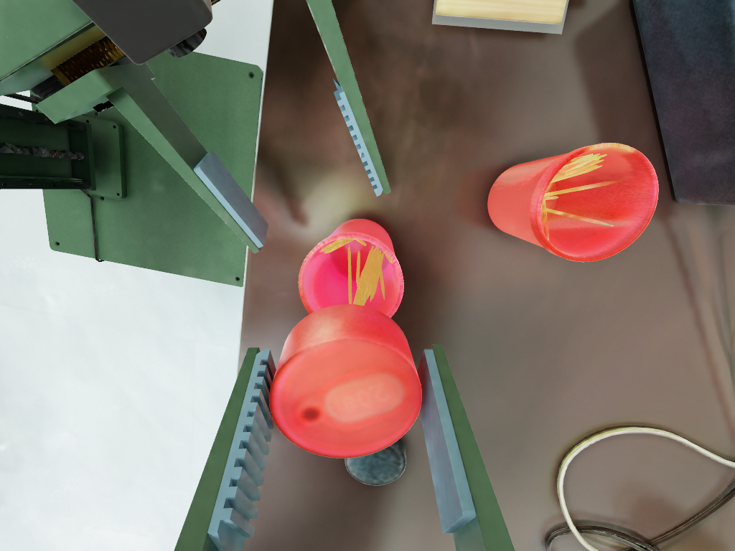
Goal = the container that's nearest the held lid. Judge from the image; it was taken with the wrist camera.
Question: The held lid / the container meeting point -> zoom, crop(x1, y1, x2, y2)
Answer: crop(190, 210, 470, 490)
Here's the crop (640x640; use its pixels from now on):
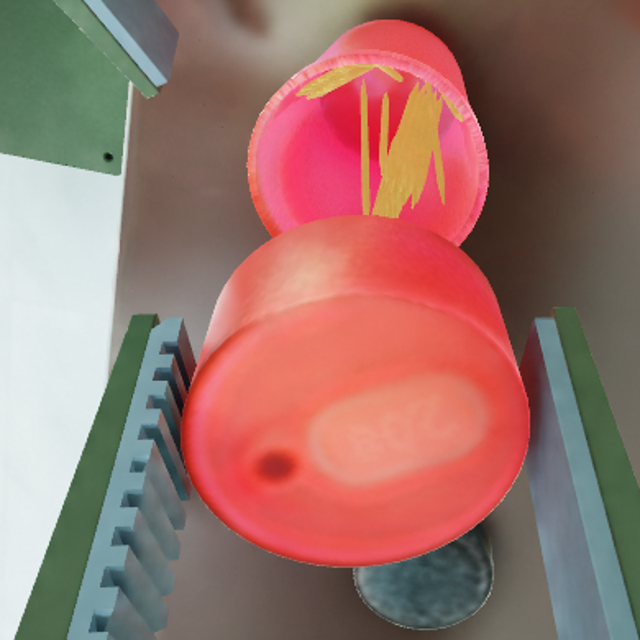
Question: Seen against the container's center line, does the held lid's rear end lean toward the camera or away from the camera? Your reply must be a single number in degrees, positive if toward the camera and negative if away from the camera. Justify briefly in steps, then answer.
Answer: If it were straight, the held lid would be seen about 34° from end-on
It's seen about 37° from end-on
Its rear end leans 37 - 34 = 3° away from the camera, so its leading end points toward the camera
Final answer: -3
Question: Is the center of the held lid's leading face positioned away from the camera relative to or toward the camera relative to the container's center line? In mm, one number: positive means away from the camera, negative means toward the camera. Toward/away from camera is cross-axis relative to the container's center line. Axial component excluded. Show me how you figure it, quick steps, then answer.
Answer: Leading end at (358,346), container at (367,175)
Gap along the axis ≈ 22.1 mm
Pushed straight on, it lands at (369,285)
Its miss has a component of 106.9 px away from the camera
Scale that way ≈ 4.54 px/mm
Offset = 106.9 / 4.54 = 23.5 mm
Final answer: +23.5
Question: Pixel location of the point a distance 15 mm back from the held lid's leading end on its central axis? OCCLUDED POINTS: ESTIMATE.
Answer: (358,407)
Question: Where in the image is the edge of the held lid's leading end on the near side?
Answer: (388,217)
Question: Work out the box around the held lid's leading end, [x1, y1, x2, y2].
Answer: [210, 214, 502, 459]
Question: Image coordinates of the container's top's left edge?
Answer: (247,150)
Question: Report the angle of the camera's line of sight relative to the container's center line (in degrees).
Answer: 20
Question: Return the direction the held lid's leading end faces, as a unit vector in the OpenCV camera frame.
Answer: [-0.07, -0.35, 0.94]
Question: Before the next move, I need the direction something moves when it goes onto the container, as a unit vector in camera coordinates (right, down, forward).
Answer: [0.03, -0.29, 0.96]
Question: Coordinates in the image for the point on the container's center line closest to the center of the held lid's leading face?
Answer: (355,219)
